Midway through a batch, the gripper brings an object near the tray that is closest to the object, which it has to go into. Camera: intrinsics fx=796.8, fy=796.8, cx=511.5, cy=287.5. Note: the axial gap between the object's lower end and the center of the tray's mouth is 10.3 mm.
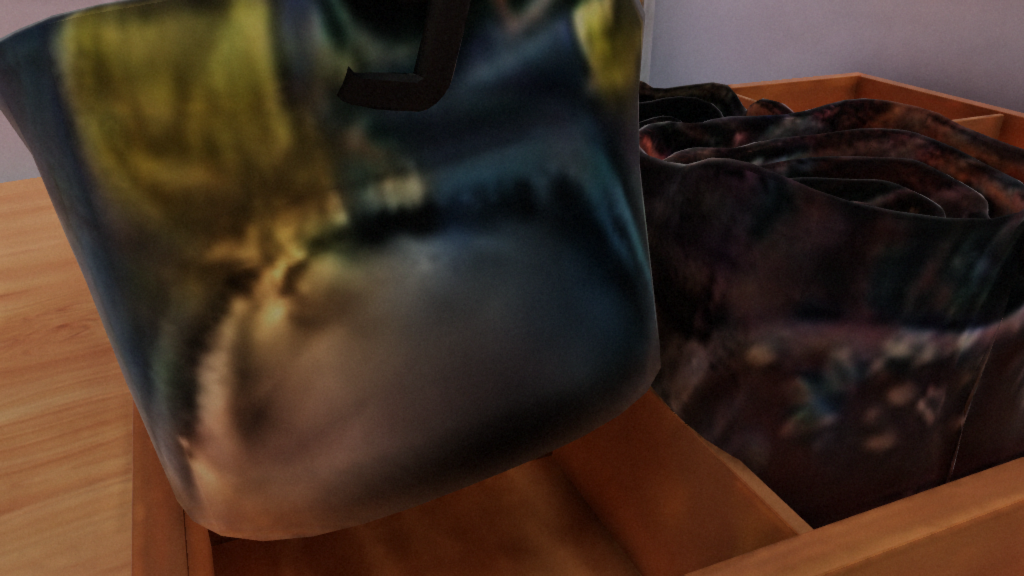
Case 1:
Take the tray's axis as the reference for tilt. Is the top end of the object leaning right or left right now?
Left
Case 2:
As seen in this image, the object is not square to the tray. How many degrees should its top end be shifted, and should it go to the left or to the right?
10 degrees, to the right
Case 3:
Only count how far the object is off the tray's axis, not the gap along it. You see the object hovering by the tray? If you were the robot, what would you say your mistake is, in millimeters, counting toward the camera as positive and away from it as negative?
-10.8 mm
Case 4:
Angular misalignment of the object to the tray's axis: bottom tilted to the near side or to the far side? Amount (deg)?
3 deg to the near side
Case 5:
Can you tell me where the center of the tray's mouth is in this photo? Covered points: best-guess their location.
(442, 443)
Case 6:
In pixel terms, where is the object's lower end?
(403, 359)
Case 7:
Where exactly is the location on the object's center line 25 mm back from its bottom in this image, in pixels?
(368, 224)
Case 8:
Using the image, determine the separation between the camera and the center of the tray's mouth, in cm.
13.6 cm
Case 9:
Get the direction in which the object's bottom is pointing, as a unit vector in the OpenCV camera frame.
[0.17, 0.90, 0.40]
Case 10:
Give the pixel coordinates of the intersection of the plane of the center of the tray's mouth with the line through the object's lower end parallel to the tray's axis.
(407, 409)
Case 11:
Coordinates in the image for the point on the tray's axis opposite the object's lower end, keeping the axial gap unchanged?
(440, 391)
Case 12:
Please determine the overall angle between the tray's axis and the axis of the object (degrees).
10
